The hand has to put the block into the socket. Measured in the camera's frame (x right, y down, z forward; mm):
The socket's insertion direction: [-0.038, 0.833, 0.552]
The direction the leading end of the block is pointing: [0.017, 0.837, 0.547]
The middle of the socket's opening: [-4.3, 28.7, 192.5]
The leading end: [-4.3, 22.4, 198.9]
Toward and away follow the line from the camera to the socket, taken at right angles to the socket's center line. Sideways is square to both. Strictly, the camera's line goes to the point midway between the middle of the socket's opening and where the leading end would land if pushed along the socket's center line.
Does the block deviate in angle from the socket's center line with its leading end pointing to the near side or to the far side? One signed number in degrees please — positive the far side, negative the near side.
0

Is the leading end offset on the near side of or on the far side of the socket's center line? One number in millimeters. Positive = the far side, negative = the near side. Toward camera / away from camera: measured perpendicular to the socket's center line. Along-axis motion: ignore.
+9

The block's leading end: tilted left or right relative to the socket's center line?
right
